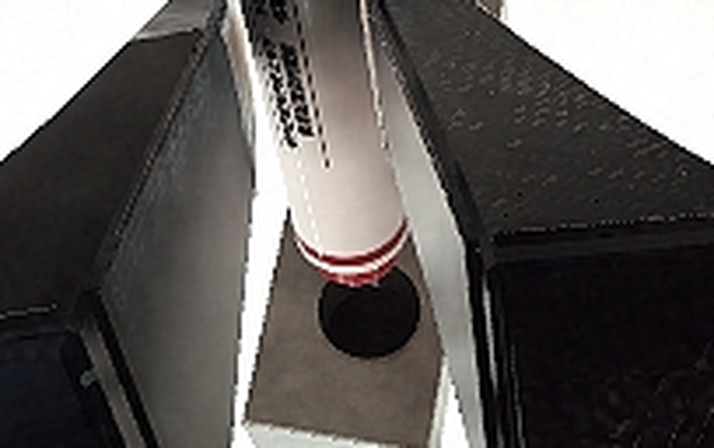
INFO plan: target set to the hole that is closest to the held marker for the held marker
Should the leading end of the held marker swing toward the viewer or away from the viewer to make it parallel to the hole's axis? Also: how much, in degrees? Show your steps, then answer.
If it were straight, the held marker would be seen about 20° from end-on
It's seen about 33° from end-on
Its back end leans 33 - 20 = 13° away from the viewer, so its leading end points toward the viewer
Final answer: away, 13 deg
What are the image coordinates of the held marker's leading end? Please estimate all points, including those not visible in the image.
(356, 250)
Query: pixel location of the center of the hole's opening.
(369, 308)
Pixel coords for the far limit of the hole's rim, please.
(358, 261)
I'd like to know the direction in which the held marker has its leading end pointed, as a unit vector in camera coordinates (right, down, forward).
[0.11, 0.61, 0.79]
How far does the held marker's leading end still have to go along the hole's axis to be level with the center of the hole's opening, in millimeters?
34.6 mm
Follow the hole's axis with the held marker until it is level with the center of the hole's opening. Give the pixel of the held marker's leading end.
(373, 324)
